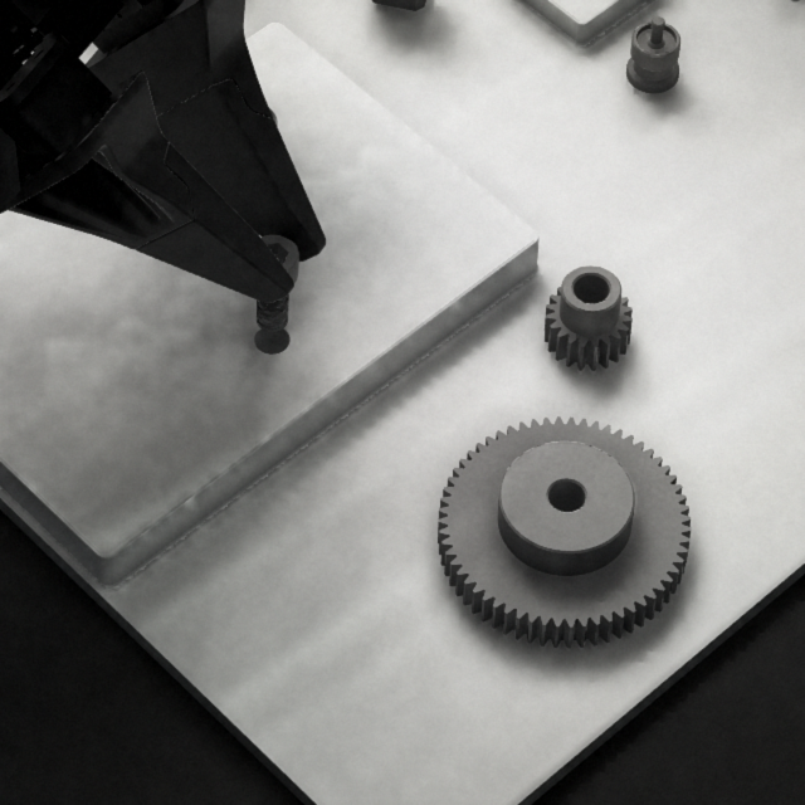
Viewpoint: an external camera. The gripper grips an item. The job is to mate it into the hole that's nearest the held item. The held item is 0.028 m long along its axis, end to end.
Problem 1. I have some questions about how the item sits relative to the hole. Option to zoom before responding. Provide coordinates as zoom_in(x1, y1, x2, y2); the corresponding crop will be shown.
zoom_in(210, 260, 340, 390)
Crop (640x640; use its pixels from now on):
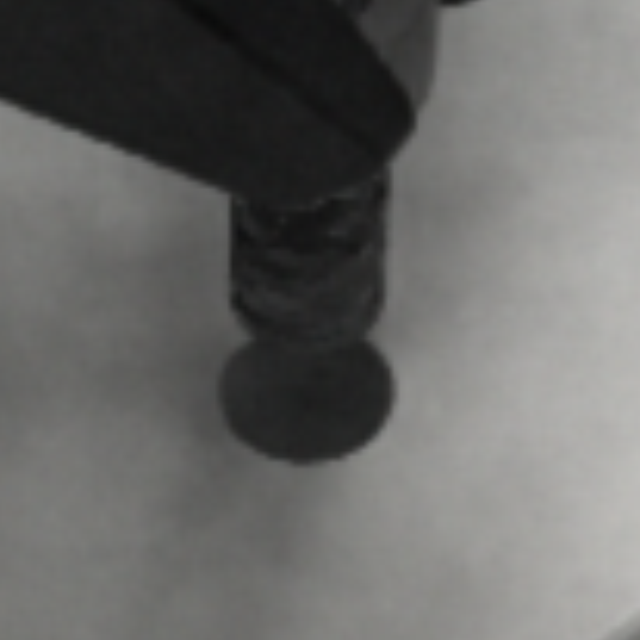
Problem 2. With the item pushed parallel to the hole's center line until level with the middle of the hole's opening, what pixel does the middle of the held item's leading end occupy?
(309, 334)
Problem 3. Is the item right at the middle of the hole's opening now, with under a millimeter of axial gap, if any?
no
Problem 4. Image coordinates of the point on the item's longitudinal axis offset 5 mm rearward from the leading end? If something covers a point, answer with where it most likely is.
(308, 240)
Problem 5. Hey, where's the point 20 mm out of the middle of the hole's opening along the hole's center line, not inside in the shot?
(297, 155)
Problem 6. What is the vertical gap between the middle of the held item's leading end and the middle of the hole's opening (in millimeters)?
3.3 mm
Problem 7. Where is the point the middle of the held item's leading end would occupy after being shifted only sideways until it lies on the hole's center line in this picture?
(305, 353)
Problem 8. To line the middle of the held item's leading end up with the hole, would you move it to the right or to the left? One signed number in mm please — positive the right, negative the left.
-0.2
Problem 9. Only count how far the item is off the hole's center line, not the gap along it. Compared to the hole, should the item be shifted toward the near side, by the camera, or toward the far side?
Toward the near side, 3.7 mm.
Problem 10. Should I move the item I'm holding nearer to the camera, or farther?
I should move it nearer.
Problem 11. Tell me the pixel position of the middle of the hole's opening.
(306, 391)
